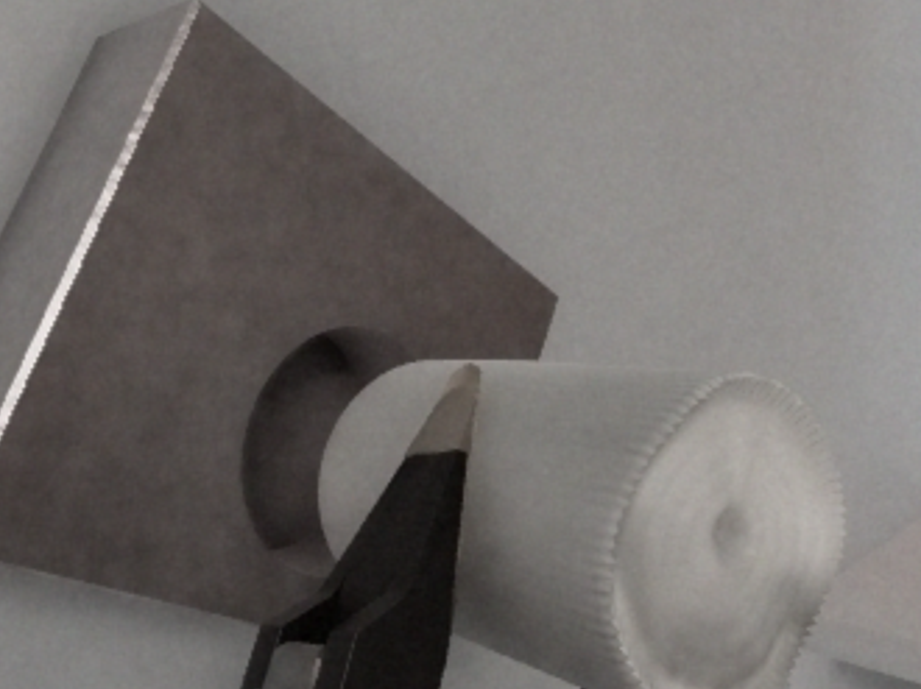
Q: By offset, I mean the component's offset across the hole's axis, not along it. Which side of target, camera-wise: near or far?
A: Far.

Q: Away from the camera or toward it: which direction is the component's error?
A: Away from the camera.

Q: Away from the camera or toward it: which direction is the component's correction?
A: Toward the camera.

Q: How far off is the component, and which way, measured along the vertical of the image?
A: 2 mm toward the bottom

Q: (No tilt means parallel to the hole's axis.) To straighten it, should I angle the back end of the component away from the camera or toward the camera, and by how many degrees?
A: Away from the camera, 13 degrees

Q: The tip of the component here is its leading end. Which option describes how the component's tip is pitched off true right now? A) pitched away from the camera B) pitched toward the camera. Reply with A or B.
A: A
